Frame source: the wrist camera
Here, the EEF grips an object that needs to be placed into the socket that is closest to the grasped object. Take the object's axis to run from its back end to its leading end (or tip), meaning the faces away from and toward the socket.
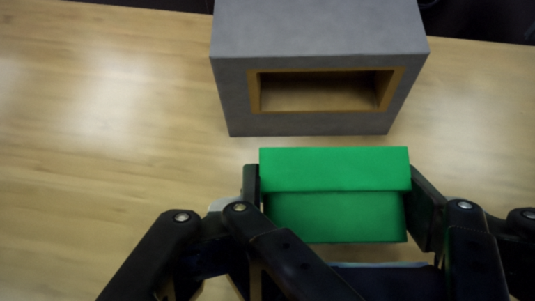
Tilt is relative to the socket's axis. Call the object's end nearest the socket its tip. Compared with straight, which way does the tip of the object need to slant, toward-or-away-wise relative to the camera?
Away from the camera
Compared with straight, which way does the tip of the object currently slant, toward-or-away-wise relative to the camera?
Toward the camera
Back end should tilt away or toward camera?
toward
